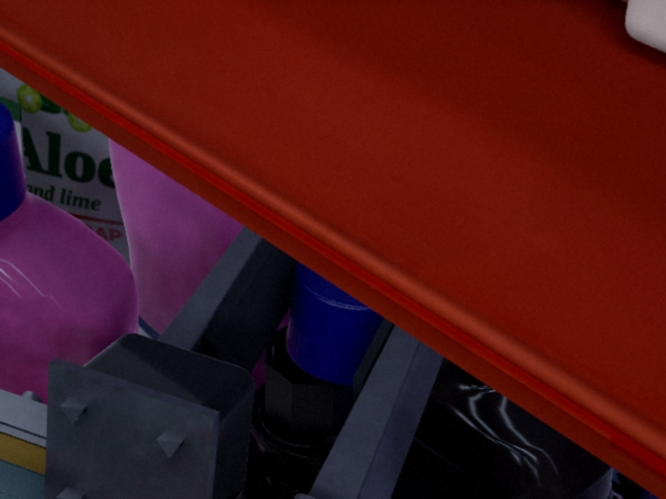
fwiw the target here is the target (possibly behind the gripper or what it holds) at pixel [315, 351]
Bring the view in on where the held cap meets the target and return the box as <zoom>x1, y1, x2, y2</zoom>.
<zoom>200, 189, 510, 499</zoom>
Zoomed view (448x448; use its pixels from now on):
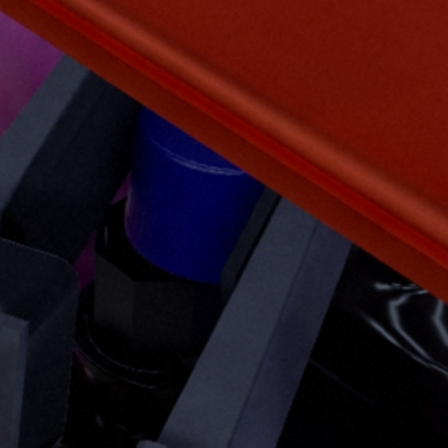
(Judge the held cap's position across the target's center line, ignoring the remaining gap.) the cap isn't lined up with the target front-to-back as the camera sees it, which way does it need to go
back, away from the camera
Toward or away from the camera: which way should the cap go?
Away from the camera
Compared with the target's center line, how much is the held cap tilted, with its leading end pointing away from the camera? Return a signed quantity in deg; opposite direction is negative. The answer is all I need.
-6
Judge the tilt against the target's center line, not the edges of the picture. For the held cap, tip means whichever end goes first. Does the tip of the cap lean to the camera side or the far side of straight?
It leans to the camera side, by 6°.
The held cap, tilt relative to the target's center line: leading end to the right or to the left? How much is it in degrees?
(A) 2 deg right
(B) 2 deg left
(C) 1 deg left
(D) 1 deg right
B
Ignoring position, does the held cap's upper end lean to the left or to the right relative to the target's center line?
right
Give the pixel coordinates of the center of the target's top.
(167, 234)
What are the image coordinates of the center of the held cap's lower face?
(219, 229)
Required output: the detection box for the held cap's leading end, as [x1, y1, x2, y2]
[124, 177, 313, 285]
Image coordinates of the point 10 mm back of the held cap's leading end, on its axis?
(224, 173)
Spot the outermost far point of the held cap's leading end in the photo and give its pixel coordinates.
(219, 177)
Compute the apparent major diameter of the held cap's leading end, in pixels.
190
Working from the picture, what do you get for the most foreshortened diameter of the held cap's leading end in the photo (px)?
107
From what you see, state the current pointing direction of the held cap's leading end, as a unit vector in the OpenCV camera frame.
[-0.08, 0.86, 0.50]
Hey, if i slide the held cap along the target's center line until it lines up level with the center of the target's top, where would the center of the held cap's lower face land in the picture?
(218, 250)
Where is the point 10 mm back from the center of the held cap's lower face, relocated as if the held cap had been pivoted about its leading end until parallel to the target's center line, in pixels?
(221, 177)
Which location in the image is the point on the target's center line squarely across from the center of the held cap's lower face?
(168, 213)
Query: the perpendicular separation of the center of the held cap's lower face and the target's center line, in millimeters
8.4
